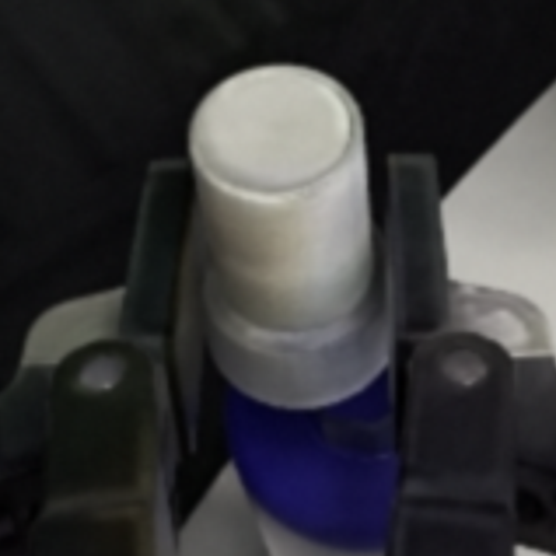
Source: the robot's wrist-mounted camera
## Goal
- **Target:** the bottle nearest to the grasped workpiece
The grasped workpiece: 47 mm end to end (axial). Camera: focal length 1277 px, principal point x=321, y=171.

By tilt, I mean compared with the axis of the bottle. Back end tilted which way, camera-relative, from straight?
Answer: Away from the camera.

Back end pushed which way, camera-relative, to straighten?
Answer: Toward the camera.

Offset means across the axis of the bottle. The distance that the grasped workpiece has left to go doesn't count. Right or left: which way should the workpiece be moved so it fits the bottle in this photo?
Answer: right

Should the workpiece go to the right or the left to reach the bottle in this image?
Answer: The right

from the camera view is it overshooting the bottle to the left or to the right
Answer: to the left
